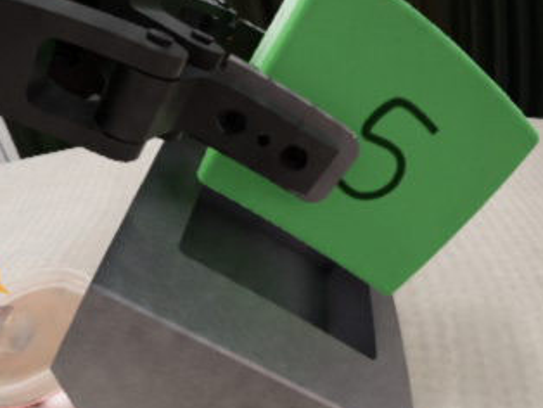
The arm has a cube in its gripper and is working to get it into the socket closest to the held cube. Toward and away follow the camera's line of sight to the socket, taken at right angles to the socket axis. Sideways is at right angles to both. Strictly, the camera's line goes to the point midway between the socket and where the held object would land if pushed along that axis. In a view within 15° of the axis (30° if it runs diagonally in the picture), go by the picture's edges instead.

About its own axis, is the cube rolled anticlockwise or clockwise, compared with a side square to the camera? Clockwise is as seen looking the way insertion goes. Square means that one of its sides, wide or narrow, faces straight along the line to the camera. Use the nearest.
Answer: Anticlockwise
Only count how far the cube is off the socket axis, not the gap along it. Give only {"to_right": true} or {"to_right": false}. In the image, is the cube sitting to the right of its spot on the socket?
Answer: {"to_right": false}
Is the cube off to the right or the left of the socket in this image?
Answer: The left
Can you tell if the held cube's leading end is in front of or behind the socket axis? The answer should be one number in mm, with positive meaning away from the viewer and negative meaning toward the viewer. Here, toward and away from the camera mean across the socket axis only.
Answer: 5
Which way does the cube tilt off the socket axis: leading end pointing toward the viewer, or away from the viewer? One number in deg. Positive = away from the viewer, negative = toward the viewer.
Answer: 0.0
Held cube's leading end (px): (301, 187)
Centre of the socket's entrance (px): (293, 240)
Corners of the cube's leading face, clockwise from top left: (217, 101), (363, 192), (396, 306), (195, 182)
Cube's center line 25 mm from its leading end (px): (342, 132)
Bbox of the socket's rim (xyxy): [178, 144, 384, 367]
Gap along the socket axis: 16 mm
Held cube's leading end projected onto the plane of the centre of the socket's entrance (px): (277, 218)
